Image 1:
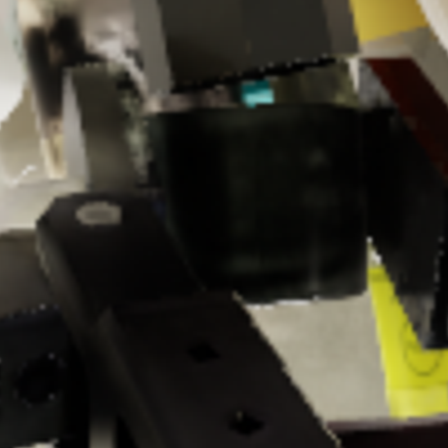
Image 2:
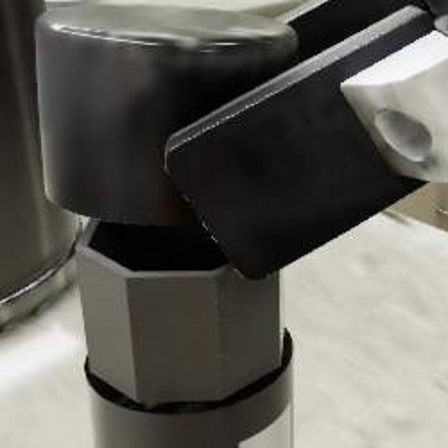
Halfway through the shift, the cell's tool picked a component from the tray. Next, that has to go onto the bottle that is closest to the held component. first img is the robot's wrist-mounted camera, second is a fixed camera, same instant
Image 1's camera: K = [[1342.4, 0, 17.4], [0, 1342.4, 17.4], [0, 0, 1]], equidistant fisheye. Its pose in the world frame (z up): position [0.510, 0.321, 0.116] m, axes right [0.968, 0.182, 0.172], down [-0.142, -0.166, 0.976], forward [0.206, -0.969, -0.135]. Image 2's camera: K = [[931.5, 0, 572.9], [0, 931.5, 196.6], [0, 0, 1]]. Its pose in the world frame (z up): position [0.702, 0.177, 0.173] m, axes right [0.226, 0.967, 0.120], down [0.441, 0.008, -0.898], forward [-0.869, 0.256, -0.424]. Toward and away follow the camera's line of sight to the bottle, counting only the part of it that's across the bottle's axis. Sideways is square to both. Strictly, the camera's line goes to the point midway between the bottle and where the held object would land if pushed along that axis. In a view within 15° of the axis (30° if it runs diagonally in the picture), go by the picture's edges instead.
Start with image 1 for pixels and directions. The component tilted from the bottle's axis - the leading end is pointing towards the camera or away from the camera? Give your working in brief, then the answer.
If it were straight, the component would be seen about 88° from end-on
It's seen about 84° from end-on
Its tail end leans 88 - 84 = 4° towards the camera, so its leading end points away from the camera
Answer: Away

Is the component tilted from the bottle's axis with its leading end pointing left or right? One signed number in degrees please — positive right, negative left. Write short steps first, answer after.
Leading end at [234, 118]
20 mm back along its center line: [243, 270]
If it were straight, that would be at [261, 268]
The difference has a component of 18.3 px left
At about 7.67 px/mm, that's 18.3 / 7.67 = 2.4 mm
Its tail end leans asin(2.4 / 20) = 7° that way, so its leading end points right
Answer: +7
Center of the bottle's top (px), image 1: [254, 76]
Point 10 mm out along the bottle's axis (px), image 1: [269, 150]
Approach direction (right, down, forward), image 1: [-0.17, -0.98, 0.14]
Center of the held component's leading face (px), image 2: [178, 188]
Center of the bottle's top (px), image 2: [185, 229]
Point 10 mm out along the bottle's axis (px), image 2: [181, 166]
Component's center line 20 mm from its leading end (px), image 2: [175, 51]
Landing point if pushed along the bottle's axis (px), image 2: [180, 218]
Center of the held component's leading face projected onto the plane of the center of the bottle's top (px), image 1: [227, 81]

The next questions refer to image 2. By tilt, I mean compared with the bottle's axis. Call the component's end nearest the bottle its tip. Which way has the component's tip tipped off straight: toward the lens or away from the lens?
Toward the lens, by 8°.

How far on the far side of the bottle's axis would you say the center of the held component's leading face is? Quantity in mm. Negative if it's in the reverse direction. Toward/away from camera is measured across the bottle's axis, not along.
+3.6

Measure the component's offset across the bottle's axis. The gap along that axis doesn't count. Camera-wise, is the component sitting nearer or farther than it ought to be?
farther
